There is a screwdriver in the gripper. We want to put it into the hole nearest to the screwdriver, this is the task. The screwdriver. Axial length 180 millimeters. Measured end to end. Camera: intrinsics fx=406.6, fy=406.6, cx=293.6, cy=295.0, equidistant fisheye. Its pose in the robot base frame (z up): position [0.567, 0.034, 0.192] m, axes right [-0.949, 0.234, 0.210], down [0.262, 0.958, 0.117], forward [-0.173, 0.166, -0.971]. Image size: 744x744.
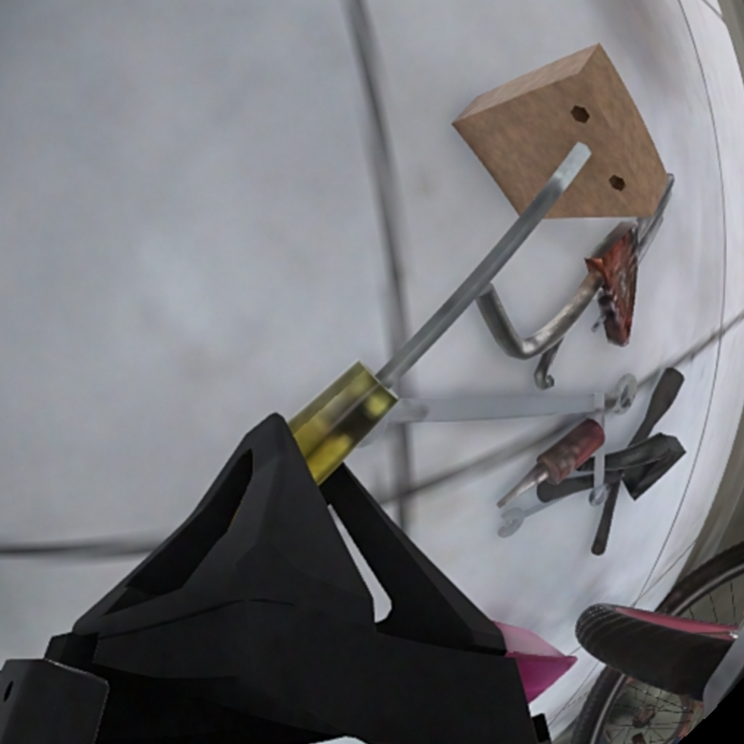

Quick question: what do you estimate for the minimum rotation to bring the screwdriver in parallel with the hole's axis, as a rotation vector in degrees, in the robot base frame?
[4, -6, -1]

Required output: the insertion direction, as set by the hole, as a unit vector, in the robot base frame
[-0.85, -0.53, 0.00]

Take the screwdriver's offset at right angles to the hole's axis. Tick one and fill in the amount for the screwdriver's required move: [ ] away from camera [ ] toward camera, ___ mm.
Away from camera, 5.4 mm

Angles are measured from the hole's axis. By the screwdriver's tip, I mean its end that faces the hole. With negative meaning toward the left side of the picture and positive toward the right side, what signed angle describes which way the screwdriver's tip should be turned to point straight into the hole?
-3°

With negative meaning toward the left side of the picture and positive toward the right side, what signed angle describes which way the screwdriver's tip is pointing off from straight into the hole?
+3°

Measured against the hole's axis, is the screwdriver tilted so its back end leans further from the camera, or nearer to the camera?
Further

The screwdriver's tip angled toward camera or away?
toward
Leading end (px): (583, 149)
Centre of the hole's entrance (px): (580, 114)
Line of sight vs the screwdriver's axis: 51 degrees
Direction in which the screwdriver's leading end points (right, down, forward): [0.69, -0.72, -0.07]
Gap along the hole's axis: 19.9 mm
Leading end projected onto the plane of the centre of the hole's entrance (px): (602, 117)
